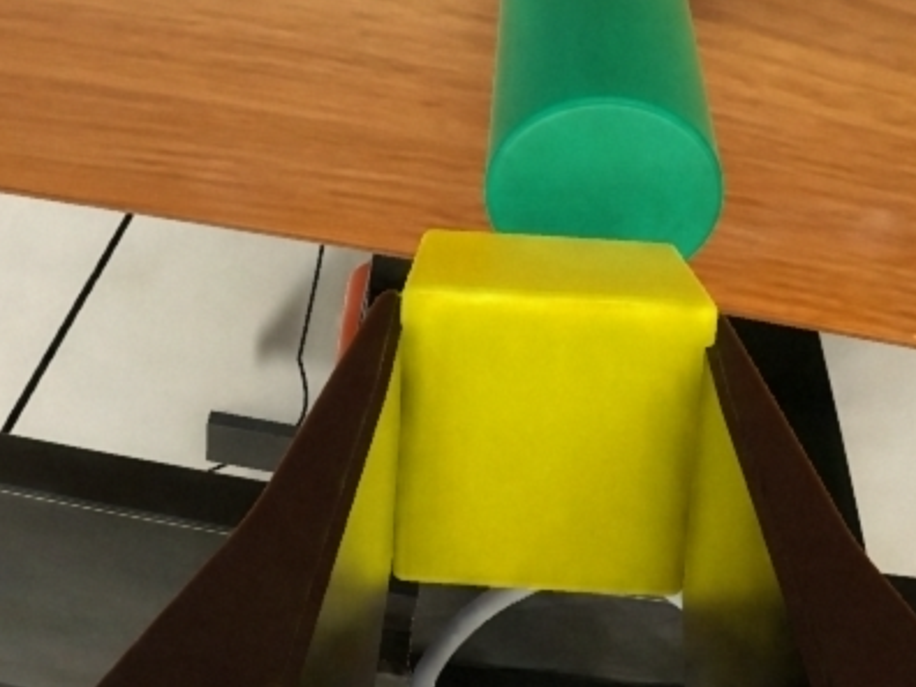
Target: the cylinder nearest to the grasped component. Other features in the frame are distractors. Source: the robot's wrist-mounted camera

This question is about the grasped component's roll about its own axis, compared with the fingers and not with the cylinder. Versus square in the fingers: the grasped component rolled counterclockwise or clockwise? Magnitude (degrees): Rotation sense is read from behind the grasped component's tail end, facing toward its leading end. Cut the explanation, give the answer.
Clockwise, 1°

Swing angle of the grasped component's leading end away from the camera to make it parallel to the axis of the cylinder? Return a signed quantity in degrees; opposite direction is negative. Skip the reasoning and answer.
-27

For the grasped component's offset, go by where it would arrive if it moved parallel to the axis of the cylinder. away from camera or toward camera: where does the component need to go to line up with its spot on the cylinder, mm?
toward camera, 9.5 mm

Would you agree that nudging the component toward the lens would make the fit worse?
No

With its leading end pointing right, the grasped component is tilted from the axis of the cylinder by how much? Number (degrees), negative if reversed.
-2

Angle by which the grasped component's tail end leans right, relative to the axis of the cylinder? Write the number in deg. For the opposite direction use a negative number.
2

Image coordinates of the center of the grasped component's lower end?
(541, 361)

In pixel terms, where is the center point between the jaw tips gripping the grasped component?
(539, 318)

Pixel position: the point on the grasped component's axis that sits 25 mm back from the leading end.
(544, 439)

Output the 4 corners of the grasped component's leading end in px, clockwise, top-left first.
(423, 225), (677, 242), (650, 489), (412, 474)

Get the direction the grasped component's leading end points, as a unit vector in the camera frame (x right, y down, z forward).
[0.03, -0.29, 0.96]

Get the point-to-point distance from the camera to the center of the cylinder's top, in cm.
14.5 cm

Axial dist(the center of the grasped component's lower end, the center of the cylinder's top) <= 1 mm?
No

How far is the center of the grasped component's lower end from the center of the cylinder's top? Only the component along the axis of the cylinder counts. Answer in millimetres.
18.1 mm

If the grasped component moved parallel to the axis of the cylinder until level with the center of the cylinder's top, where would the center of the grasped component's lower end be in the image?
(543, 261)

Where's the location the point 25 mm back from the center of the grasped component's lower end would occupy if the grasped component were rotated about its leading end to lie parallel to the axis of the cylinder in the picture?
(536, 534)
